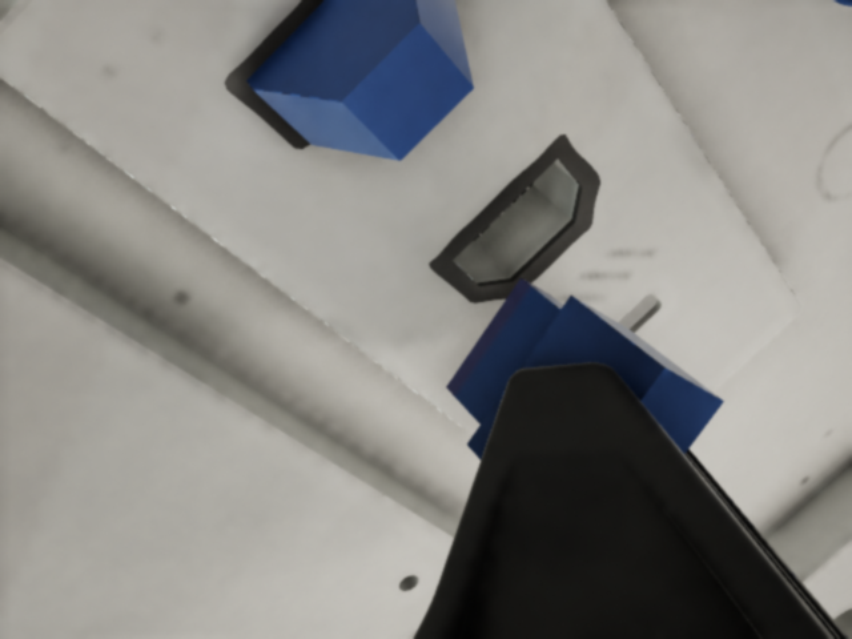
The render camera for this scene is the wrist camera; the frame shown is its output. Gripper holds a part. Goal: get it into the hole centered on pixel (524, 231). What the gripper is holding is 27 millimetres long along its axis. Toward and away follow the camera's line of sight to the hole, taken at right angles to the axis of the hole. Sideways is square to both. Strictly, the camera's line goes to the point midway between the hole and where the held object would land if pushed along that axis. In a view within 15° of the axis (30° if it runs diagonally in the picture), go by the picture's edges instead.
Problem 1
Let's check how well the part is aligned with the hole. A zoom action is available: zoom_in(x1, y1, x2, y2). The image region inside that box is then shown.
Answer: zoom_in(220, 40, 720, 540)
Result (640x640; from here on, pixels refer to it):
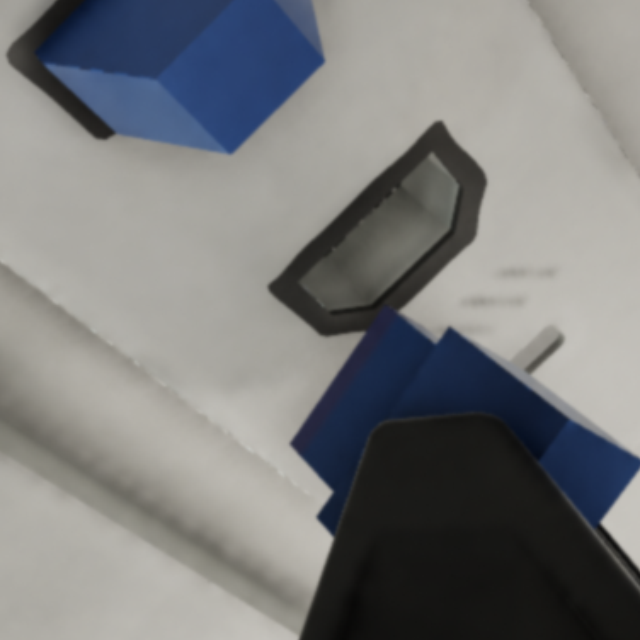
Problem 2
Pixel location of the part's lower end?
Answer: (362, 388)
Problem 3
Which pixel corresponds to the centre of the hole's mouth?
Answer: (390, 245)
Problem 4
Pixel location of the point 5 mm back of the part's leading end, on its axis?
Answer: (390, 413)
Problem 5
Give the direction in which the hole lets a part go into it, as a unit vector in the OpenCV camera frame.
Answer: [-0.39, -0.53, 0.75]
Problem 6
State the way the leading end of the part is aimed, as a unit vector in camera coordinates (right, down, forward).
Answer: [-0.46, -0.46, 0.75]
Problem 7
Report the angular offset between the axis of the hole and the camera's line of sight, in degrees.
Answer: 41
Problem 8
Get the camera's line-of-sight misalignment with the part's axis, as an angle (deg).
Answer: 45
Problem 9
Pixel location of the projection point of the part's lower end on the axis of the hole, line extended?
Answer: (433, 287)
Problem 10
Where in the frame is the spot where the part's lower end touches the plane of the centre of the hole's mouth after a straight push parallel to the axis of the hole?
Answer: (324, 341)
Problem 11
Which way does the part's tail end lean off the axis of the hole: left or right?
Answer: Right
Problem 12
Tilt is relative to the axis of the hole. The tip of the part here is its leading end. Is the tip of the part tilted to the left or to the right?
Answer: The tip is tilted to the left.
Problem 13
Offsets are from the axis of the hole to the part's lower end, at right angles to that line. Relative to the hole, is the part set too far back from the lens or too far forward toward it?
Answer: Too far back from the lens, 3.7 mm.
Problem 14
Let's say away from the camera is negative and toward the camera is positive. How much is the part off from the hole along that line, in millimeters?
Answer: -3.7 mm
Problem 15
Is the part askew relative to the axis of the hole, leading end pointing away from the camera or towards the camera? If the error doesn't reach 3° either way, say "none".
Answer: none
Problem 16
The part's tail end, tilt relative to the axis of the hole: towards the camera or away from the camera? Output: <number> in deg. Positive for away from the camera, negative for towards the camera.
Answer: 0
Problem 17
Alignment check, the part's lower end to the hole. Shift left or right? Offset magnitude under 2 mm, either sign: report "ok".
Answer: Right
